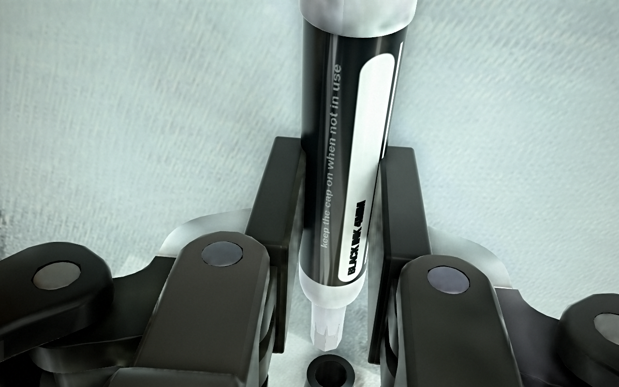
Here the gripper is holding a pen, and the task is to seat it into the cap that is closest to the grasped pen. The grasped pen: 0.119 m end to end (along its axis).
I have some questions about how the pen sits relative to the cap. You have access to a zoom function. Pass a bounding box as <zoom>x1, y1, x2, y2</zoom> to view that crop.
<zoom>210, 187, 410, 387</zoom>
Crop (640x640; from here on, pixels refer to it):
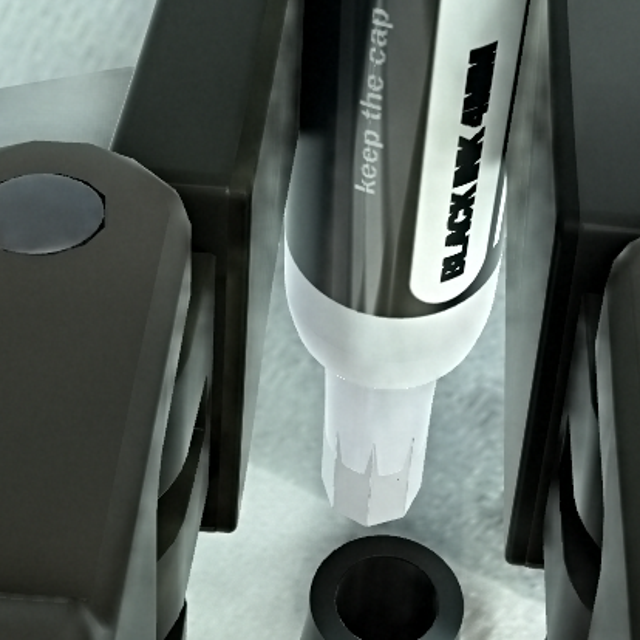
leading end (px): [371, 480]
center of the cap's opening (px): [386, 599]
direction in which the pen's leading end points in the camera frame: [-0.02, 0.69, 0.72]
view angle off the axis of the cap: 35 degrees
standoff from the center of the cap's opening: 1.9 cm
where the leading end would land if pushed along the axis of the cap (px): [357, 605]
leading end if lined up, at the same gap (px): [402, 475]

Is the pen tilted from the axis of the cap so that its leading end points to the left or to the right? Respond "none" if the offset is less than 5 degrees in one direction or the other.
none

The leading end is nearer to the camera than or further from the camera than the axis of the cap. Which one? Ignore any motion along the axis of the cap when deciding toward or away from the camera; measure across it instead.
nearer

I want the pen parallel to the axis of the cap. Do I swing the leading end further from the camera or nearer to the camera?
nearer

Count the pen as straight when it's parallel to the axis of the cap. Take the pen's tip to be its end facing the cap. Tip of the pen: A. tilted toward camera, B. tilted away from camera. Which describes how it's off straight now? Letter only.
B
